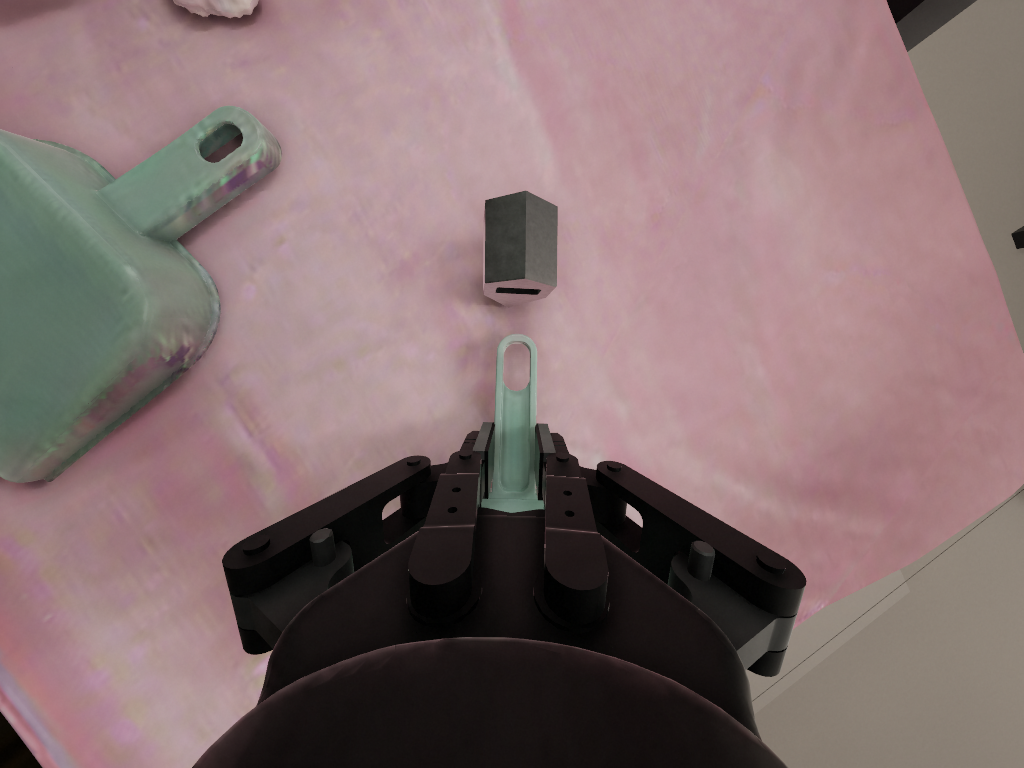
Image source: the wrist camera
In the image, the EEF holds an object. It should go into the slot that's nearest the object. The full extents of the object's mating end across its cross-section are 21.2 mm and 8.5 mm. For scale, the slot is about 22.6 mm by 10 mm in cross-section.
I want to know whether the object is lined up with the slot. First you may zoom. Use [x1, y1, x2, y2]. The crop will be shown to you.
[390, 270, 620, 500]
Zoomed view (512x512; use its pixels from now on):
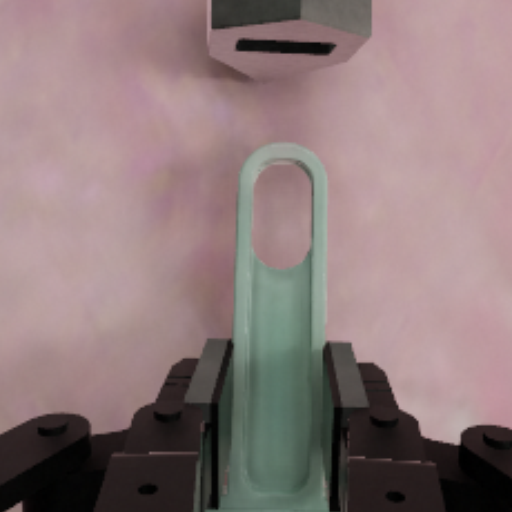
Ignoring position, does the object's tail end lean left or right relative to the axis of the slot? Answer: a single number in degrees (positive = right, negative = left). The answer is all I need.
-1
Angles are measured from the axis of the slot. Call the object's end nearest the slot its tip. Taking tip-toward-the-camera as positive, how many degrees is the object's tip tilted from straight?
-2 degrees
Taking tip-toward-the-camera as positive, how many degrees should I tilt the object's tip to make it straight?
2 degrees
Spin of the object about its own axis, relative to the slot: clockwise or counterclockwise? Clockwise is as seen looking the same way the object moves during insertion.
counterclockwise
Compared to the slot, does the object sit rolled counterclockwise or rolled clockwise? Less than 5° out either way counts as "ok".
counterclockwise
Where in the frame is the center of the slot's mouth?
(285, 47)
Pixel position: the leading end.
(283, 144)
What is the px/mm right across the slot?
4.4
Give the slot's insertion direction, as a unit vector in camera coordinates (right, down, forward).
[0.01, -1.00, -0.02]
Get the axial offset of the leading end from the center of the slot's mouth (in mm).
21.8 mm
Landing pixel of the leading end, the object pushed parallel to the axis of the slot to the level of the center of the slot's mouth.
(284, 51)
